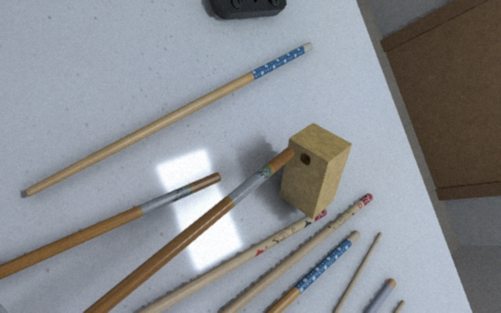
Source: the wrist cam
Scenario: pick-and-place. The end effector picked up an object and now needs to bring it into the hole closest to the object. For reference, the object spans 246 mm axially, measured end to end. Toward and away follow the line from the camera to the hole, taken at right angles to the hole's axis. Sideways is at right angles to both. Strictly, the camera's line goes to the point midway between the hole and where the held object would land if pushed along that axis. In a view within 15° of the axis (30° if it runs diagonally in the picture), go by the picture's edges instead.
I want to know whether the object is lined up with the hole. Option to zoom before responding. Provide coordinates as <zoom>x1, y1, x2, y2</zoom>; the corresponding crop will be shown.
<zoom>230, 100, 330, 200</zoom>
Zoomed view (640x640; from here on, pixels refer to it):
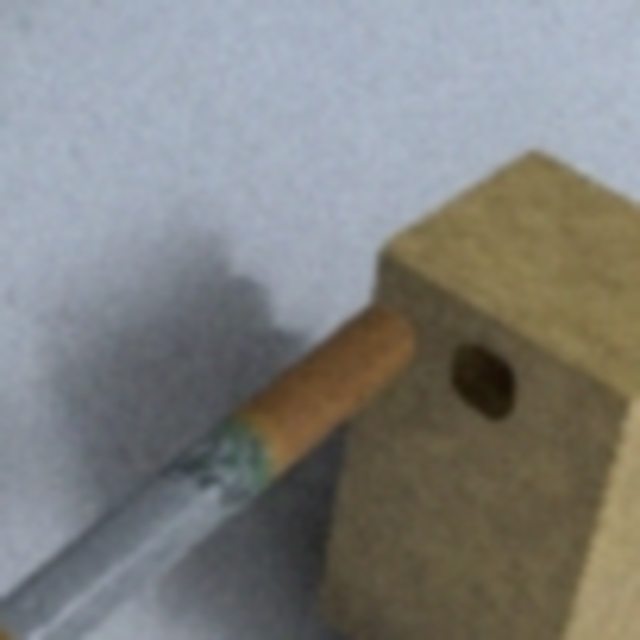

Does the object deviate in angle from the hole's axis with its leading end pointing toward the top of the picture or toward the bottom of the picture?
Up

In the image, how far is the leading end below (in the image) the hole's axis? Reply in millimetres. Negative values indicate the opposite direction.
-9.3

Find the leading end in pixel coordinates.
(390, 332)

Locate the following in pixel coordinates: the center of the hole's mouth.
(483, 381)

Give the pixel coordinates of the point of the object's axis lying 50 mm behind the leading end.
(47, 614)

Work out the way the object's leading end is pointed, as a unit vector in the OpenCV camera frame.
[0.66, -0.49, 0.57]

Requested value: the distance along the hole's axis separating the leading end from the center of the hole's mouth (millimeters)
6.7 mm

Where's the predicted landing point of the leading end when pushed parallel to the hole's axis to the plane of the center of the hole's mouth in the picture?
(431, 304)

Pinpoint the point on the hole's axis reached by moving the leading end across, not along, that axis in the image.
(441, 411)
